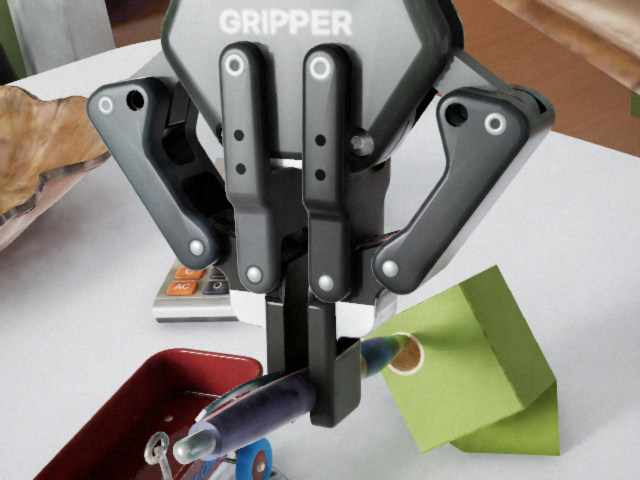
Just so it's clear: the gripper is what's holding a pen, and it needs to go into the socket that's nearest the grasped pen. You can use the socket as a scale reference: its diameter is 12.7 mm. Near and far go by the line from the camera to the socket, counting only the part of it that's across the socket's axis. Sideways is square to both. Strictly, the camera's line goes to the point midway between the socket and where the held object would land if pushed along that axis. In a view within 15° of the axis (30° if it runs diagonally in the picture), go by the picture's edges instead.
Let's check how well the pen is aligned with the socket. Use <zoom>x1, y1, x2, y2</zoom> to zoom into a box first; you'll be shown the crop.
<zoom>360, 260, 490, 390</zoom>
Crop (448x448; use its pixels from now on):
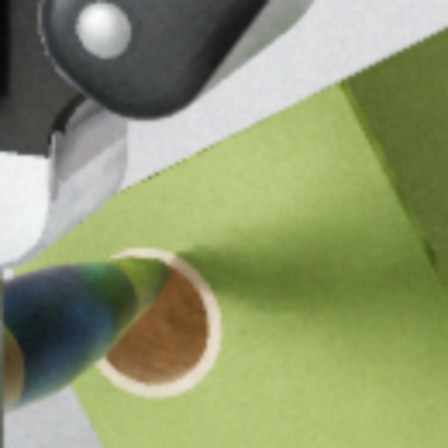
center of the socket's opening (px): [149, 322]
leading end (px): [159, 270]
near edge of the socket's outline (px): [200, 294]
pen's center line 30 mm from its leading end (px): [37, 332]
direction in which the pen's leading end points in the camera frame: [0.44, -0.12, 0.89]
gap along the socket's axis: 2.1 mm
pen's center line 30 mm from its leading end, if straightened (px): [38, 337]
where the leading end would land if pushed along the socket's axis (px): [166, 266]
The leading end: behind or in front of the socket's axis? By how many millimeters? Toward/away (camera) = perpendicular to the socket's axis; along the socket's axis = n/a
in front, 4.8 mm
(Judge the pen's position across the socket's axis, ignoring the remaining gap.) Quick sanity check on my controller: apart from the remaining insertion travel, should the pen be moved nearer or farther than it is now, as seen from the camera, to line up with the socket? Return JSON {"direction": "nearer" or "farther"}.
{"direction": "farther"}
